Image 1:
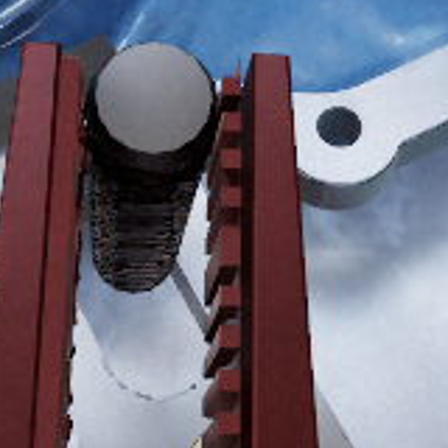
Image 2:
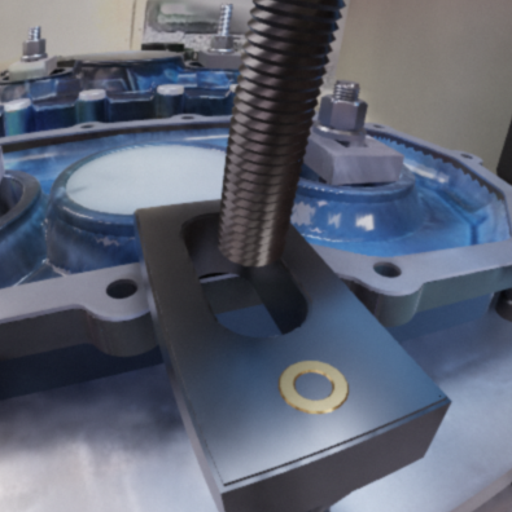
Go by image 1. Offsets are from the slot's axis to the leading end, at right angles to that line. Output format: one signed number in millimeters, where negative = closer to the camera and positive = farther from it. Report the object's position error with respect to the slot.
1

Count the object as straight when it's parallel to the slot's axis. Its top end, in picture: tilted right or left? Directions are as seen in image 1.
right

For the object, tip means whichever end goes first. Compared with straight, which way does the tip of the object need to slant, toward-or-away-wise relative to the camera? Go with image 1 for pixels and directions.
Toward the camera

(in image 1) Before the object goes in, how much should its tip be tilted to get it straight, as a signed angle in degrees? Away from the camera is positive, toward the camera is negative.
-10.4°

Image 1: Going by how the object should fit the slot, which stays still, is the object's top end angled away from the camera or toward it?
The top end is angled 10.4 degrees toward the camera.

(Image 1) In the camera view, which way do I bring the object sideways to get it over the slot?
To the left

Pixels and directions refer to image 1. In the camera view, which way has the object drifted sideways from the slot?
To the right
